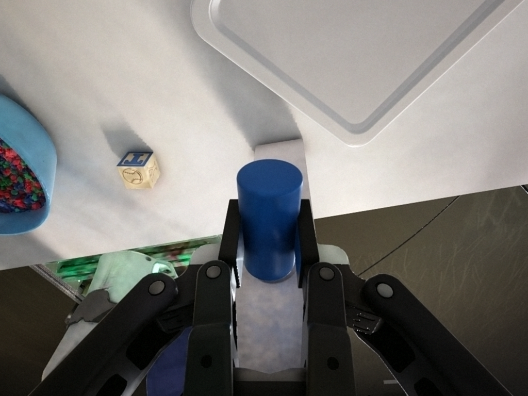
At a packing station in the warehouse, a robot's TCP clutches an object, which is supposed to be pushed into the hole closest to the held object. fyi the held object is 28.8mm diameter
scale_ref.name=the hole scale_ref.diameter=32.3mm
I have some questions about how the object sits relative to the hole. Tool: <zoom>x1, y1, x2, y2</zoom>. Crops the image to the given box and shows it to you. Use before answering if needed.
<zoom>160, 146, 410, 396</zoom>
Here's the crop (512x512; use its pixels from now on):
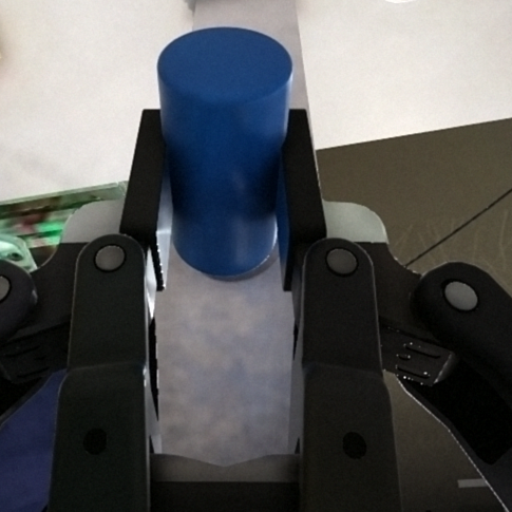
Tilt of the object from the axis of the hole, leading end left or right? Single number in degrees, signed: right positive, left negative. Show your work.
Leading end at (223, 233)
50 mm back along its center line: (224, 87)
If it were straight, that would be at (180, 98)
The difference has a component of 45.7 px right
At about 4.59 px/mm, that's 45.7 / 4.59 = 10.0 mm
Its rear end leans asin(10.0 / 50) = 12° that way, so its leading end points left
Answer: -12
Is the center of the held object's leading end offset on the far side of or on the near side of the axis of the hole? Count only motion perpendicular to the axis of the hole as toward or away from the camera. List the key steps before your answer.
Leading end at (223, 233), hole at (234, 235)
Gap along the axis ≈ 17.4 mm
Pushed straight in, it lands at (234, 267)
Its miss has a component of 31.2 px to the near side
Scale that way ≈ 2.77 px/mm
Offset = 31.2 / 2.77 = 11.3 mm
Answer: Near side
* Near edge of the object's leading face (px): (236, 277)
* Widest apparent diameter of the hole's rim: 103 px
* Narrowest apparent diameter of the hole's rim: 85 px
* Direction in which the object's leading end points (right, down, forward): [0.01, 0.79, 0.61]
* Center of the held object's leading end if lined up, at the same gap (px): (224, 200)
